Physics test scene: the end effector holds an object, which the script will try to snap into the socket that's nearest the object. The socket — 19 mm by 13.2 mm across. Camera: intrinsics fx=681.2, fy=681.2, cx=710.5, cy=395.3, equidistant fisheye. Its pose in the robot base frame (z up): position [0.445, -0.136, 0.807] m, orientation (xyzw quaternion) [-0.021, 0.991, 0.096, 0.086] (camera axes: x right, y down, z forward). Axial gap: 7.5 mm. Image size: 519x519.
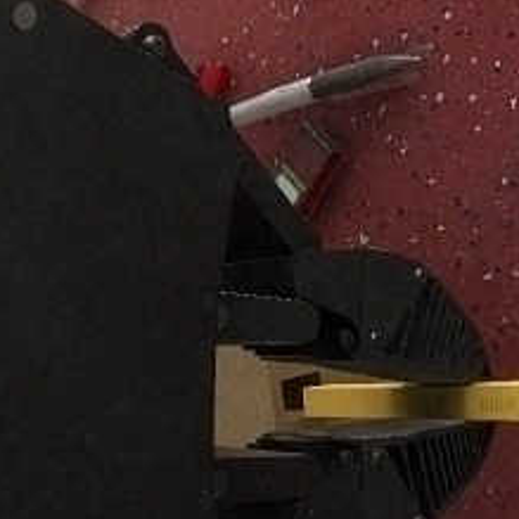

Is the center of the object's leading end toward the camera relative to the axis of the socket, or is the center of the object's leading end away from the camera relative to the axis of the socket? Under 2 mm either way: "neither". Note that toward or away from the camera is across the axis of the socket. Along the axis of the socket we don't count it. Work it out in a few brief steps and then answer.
Leading end at (319, 399), socket at (303, 396)
Gap along the axis ≈ 7.5 mm
Pushed straight in, it lands at (303, 400)
Its miss has a component of 0.4 px toward the camera
Scale that way ≈ 2.08 px/mm
Offset = 0.4 / 2.08 = 0.2 mm
Answer: neither
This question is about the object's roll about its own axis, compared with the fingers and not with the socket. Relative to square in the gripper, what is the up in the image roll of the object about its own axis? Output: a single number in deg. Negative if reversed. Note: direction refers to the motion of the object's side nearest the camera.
-7
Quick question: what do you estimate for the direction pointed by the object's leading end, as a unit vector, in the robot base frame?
[0.99, 0.08, -0.10]
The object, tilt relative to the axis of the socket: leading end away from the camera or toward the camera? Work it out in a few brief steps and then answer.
If it were straight, the object would be seen about 47° from end-on
It's seen about 41° from end-on
Its tail end leans 47 - 41 = 6° toward the camera, so its leading end points away from the camera
Answer: away
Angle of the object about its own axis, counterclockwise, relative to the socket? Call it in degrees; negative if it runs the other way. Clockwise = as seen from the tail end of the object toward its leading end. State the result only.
-5
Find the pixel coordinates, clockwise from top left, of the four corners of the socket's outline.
(280, 380), (319, 370), (324, 410), (286, 422)
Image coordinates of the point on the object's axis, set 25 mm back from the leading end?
(373, 399)
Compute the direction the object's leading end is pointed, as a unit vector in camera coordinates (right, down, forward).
[-0.96, 0.00, 0.28]
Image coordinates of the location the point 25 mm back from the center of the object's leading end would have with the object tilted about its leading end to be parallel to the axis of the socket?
(378, 398)
